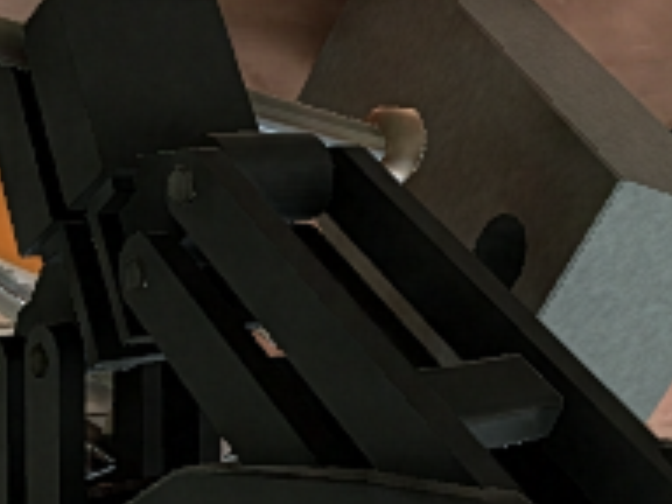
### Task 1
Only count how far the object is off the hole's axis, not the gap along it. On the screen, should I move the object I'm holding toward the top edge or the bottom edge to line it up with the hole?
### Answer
bottom

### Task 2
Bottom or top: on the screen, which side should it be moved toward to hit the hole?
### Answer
bottom

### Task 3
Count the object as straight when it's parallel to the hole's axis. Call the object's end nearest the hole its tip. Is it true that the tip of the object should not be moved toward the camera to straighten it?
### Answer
No

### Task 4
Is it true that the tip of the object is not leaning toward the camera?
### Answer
Yes

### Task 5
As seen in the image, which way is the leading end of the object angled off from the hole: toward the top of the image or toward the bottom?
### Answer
top

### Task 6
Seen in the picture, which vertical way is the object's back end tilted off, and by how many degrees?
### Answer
Down, 2°

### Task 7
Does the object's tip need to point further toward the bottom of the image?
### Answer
Yes
